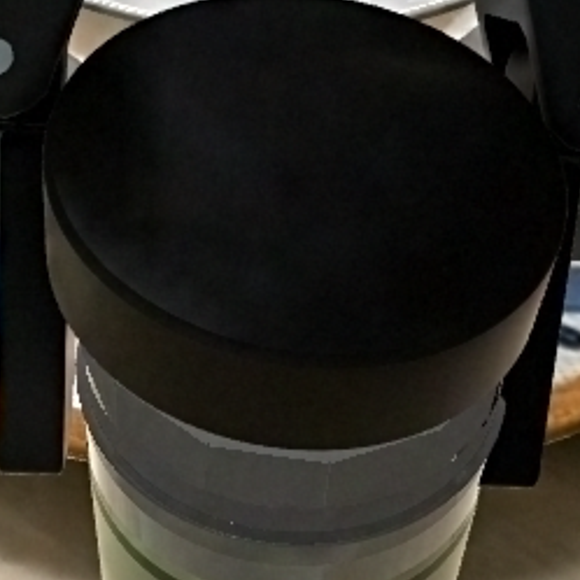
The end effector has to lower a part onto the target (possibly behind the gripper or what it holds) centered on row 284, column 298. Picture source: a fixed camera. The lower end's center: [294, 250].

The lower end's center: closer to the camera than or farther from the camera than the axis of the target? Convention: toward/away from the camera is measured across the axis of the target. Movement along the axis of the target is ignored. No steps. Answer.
Farther
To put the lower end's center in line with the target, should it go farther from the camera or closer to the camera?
Closer
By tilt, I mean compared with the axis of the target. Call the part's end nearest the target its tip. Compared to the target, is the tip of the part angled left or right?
Left.
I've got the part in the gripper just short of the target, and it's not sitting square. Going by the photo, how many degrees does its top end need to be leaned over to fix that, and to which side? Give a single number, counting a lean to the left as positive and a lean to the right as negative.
3°
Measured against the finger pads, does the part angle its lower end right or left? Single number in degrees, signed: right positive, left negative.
0
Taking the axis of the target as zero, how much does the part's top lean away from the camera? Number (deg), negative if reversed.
-1
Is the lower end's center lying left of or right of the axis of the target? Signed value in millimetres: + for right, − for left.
-0.7
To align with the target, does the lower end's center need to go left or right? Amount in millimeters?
Right, 0.7 mm
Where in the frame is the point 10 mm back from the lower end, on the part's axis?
[306, 181]
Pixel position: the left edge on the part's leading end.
[48, 219]
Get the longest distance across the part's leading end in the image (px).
493 px
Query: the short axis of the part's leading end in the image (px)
364 px
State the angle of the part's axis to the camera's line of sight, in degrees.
43°
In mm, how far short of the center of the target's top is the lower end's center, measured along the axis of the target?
2.5 mm
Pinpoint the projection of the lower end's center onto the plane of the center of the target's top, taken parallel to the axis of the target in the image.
[293, 266]
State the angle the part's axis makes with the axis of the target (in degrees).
3°
